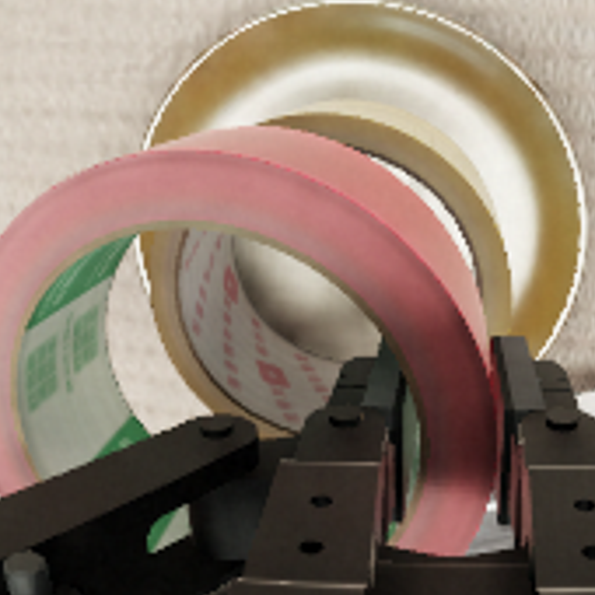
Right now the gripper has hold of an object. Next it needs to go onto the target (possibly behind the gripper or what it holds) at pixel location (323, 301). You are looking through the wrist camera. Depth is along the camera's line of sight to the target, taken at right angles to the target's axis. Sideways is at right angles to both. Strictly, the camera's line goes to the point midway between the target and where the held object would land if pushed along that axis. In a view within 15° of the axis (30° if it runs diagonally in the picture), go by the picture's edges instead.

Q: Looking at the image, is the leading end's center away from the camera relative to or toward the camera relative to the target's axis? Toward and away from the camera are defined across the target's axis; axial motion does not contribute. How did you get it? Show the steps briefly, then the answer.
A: Leading end at (260, 350), target at (323, 301)
Gap along the axis ≈ 19.3 mm
Pushed straight on, it lands at (278, 321)
Its miss has a component of 40.0 px away from the camera
Scale that way ≈ 3.72 px/mm
Offset = 40.0 / 3.72 = 10.8 mm
So: Away

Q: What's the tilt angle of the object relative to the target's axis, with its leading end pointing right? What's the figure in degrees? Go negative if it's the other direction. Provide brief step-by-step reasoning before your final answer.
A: Leading end at (260, 350)
30 mm back along its center line: (224, 405)
If it were straight, that would be at (223, 407)
The difference has a component of 0.0 px right
At about 5.27 px/mm, that's 0.0 / 5.27 = 0.0 mm
Its rear end leans asin(0.0 / 30) = 0° that way
So: 0

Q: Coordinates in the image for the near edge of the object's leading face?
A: (370, 158)

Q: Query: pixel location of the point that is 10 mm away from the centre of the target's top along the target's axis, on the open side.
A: (316, 315)

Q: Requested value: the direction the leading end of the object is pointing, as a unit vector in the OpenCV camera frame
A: [0.03, -0.10, 0.99]
